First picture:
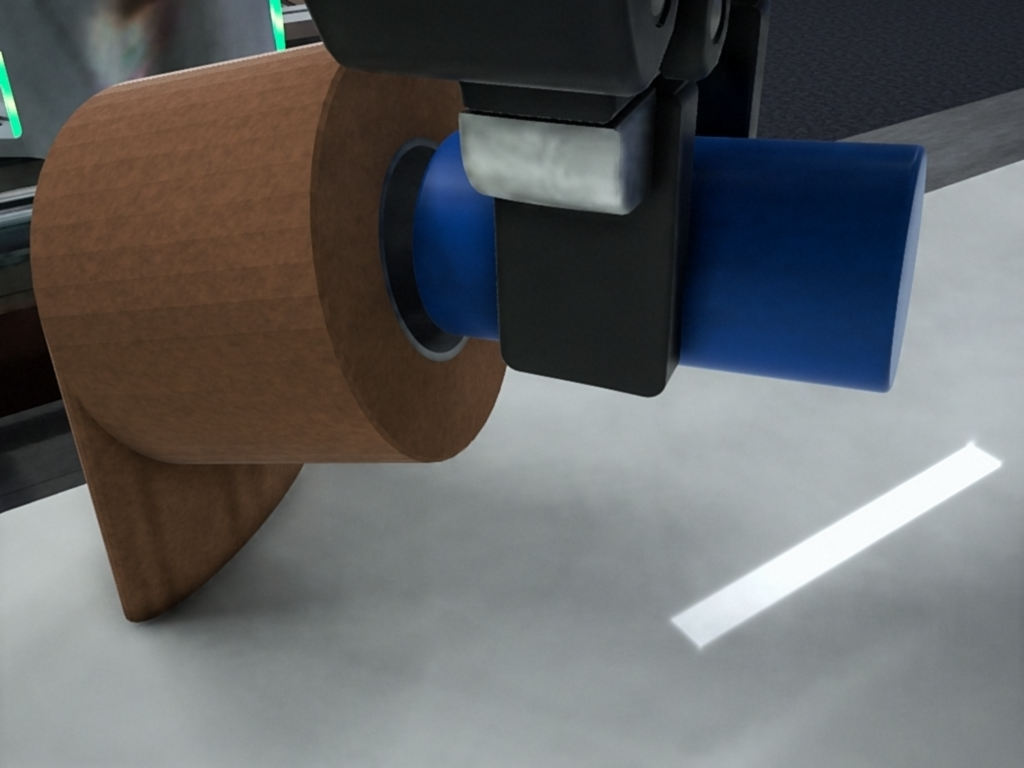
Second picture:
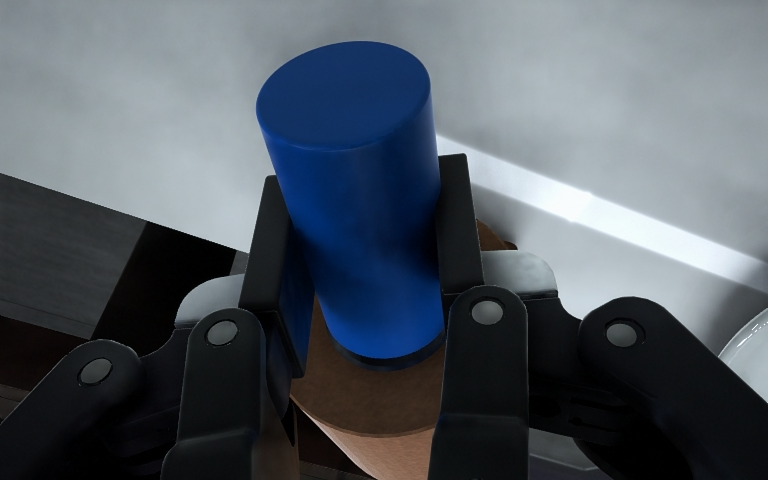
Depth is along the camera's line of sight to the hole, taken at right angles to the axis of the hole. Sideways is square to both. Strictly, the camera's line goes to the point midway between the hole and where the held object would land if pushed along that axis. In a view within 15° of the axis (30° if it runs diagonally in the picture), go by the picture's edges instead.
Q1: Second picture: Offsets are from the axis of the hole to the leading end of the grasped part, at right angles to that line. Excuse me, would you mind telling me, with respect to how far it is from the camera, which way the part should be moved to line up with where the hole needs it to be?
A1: Farther from the camera

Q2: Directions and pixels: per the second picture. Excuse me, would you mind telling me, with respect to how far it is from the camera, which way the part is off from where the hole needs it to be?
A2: Too near the camera

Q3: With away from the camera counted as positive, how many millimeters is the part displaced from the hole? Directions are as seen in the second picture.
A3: -2.5 mm

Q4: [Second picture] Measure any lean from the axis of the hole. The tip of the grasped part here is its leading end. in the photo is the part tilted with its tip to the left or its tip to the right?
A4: left

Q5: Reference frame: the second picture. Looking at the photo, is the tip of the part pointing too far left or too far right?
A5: It's pointing too far left.

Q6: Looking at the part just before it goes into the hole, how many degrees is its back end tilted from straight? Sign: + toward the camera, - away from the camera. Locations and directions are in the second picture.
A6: -5°

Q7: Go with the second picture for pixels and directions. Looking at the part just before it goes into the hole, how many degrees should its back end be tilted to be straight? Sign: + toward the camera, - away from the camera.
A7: +5°

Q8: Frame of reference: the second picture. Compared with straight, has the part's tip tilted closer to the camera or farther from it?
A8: Closer to the camera.
